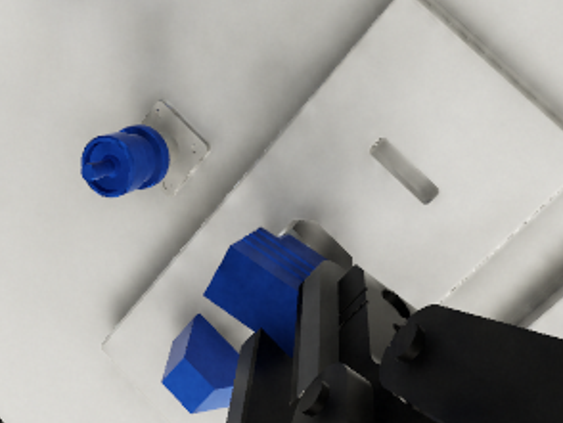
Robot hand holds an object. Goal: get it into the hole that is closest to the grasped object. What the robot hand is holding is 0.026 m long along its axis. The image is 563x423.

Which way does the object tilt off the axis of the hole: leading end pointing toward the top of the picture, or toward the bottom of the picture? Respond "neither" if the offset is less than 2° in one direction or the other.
neither
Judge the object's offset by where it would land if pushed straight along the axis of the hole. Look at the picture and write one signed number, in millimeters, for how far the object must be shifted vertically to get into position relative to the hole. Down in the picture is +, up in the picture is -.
-2 mm
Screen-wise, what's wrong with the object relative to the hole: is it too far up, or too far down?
It's too far down on the screen.
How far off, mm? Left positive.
2 mm
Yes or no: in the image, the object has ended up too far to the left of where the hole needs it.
Yes
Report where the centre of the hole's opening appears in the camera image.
(318, 254)
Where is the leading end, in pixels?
(304, 264)
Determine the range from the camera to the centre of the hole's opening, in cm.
17.7 cm
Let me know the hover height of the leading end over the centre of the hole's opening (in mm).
3 mm
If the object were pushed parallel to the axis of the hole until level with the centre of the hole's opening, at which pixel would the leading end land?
(308, 260)
